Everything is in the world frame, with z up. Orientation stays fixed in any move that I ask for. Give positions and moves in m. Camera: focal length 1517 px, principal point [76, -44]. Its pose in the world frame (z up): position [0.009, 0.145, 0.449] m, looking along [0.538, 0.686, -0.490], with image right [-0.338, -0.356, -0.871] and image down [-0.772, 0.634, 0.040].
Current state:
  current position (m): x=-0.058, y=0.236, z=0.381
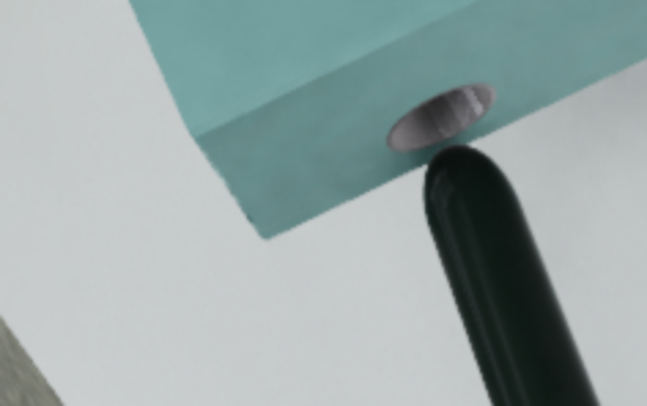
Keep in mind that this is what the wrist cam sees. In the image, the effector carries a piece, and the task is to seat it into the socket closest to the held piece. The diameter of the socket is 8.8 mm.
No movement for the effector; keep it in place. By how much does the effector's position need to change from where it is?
x=0.000, y=0.000, z=0.000
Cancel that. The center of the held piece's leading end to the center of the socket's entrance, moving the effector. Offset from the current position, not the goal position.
x=0.001, y=-0.004, z=0.003
